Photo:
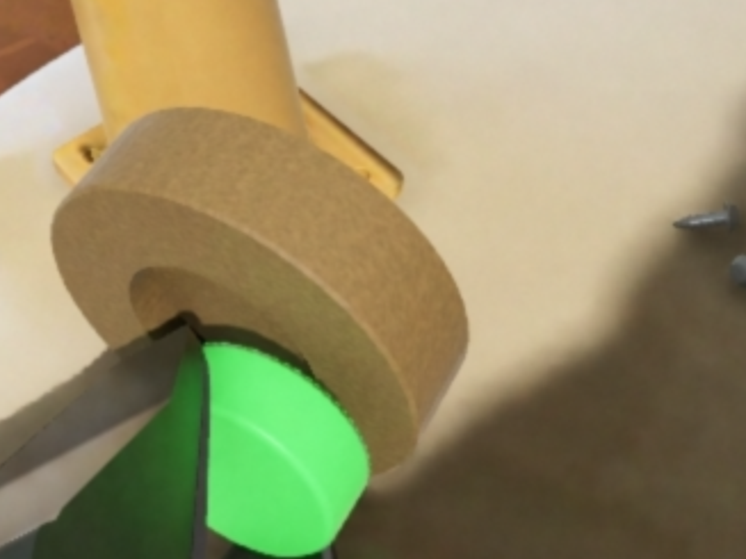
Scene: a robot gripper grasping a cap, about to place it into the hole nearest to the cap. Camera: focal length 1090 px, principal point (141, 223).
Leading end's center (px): (267, 425)
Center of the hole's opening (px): (219, 343)
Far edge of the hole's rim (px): (198, 381)
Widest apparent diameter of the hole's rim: 221 px
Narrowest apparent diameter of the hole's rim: 94 px
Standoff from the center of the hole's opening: 8 mm
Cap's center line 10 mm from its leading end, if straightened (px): (233, 478)
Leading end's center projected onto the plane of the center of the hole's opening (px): (294, 384)
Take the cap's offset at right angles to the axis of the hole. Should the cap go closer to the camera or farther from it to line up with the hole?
Farther
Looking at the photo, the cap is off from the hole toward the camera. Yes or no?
Yes
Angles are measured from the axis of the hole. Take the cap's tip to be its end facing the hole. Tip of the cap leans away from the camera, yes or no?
Yes
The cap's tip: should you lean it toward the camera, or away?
toward
